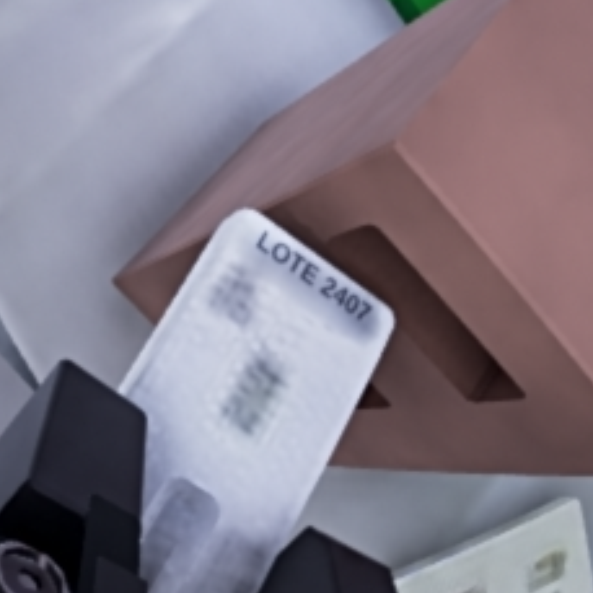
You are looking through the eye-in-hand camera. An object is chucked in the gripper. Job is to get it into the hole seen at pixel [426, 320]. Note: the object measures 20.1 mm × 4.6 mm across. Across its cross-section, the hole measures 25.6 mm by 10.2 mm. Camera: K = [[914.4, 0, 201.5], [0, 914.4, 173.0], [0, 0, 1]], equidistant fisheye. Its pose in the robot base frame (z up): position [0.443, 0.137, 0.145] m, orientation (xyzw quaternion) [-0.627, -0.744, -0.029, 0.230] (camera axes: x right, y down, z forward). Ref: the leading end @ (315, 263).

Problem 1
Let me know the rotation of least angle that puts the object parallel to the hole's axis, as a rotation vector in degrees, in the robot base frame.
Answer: [2, 2, -10]
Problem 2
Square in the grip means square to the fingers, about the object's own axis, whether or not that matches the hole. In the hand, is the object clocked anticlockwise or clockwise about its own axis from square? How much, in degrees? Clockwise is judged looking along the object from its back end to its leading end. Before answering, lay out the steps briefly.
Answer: Across its leading end, its midline runs from (235, 206) to (389, 318)
Square in the fingers, that would run from (240, 204) to (384, 319)
So it's rolled about 6° anticlockwise
=> 6° anticlockwise
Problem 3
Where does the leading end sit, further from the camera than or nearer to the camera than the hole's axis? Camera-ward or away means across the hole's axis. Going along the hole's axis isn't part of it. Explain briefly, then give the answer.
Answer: Leading end at (315, 263), hole at (426, 320)
Gap along the axis ≈ 3.5 mm
Pushed straight in, it lands at (334, 240)
Its miss has a component of 7.0 px nearer to the camera
Scale that way ≈ 4.66 px/mm
Offset = 7.0 / 4.66 = 1.5 mm
=> nearer
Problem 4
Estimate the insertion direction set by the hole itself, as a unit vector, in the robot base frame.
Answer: [-0.81, 0.59, 0.00]
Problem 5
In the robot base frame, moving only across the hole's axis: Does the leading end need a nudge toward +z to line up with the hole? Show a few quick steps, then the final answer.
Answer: Move to the right ≈ 12.5 mm, along [0.55, 0.76, 0.35]
Move further from the camera ≈ 1.5 mm, along [0.20, 0.28, -0.94]
z: 12.5 × 0.35 + 1.5 × -0.94 = 3.0 mm
=> yes
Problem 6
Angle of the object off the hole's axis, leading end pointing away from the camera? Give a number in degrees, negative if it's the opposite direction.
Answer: -1
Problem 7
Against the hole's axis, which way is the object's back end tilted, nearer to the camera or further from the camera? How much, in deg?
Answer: 1° further
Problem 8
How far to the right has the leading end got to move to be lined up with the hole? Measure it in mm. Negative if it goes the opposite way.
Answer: 12.5
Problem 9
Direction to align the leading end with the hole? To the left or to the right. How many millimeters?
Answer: 12.5 mm right
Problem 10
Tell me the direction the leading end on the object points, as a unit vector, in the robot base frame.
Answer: [-0.90, 0.44, -0.05]
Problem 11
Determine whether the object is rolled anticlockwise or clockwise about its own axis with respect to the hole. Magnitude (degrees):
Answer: 4° anticlockwise
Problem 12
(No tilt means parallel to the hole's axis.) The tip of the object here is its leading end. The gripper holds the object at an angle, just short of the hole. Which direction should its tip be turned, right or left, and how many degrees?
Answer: Right, 10 degrees
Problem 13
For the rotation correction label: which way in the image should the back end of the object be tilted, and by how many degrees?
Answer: Left, 10°
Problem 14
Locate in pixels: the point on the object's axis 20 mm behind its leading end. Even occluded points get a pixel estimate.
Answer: (220, 433)
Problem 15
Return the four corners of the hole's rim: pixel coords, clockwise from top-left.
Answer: (320, 240), (373, 221), (530, 399), (469, 403)
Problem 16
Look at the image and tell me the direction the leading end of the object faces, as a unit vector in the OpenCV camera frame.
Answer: [0.48, -0.74, 0.46]
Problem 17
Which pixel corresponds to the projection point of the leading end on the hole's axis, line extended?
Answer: (408, 344)
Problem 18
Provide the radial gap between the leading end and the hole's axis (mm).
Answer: 12.6
